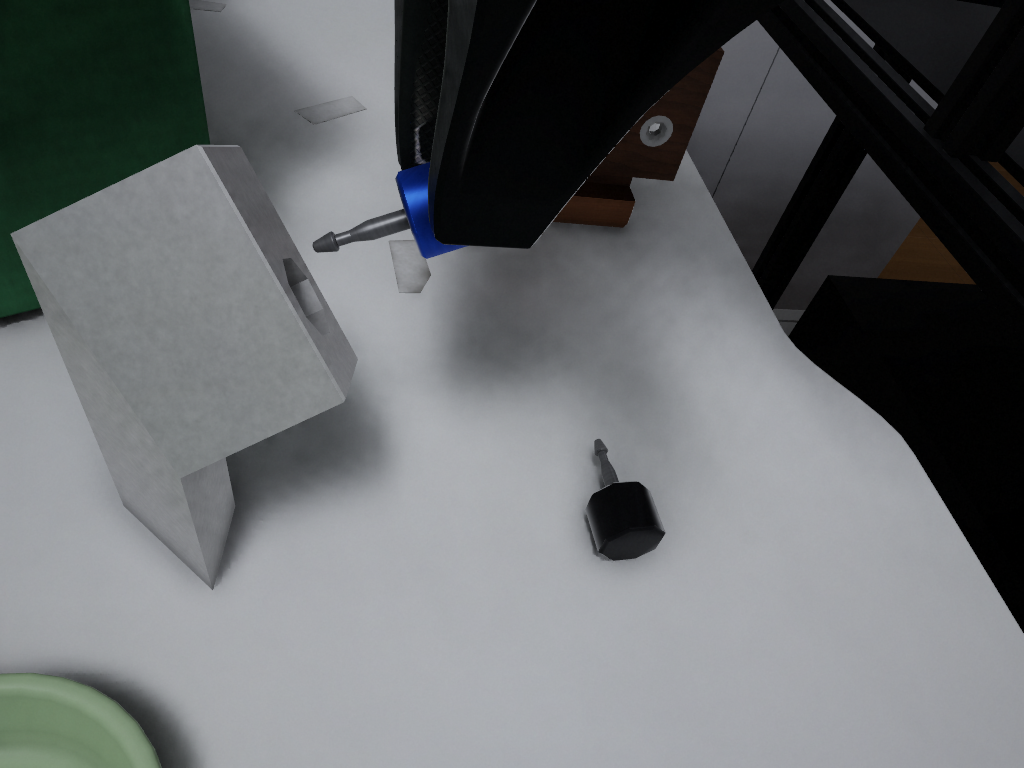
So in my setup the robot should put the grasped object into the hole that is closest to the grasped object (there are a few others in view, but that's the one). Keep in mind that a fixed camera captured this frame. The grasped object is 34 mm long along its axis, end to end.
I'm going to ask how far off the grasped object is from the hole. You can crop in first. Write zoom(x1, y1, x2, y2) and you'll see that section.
zoom(220, 130, 520, 430)
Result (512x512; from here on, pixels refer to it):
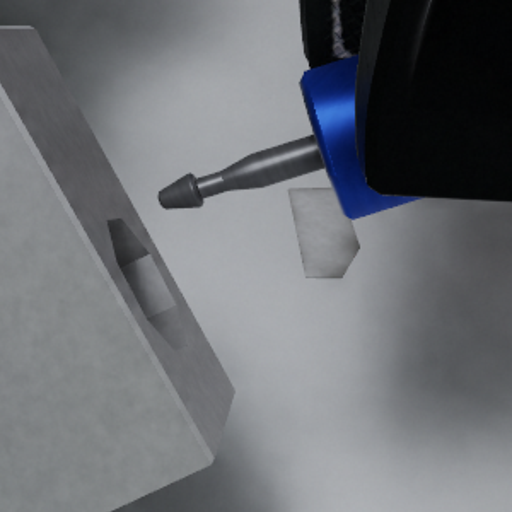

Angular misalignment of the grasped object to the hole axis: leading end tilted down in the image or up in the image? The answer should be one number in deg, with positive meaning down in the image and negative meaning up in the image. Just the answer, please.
-8

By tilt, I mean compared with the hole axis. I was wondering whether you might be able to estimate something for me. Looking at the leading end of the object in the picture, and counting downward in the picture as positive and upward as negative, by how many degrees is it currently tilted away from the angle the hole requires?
-8°

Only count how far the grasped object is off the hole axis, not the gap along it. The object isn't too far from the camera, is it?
Yes, it is.

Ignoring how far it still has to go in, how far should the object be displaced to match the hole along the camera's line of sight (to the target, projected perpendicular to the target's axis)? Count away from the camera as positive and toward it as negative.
-3.0 mm
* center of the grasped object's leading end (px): (160, 201)
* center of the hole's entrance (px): (148, 284)
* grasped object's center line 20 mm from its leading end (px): (326, 149)
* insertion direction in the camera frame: [-0.91, 0.42, 0.03]
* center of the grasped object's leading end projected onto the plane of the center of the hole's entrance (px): (120, 219)
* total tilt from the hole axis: 8 deg
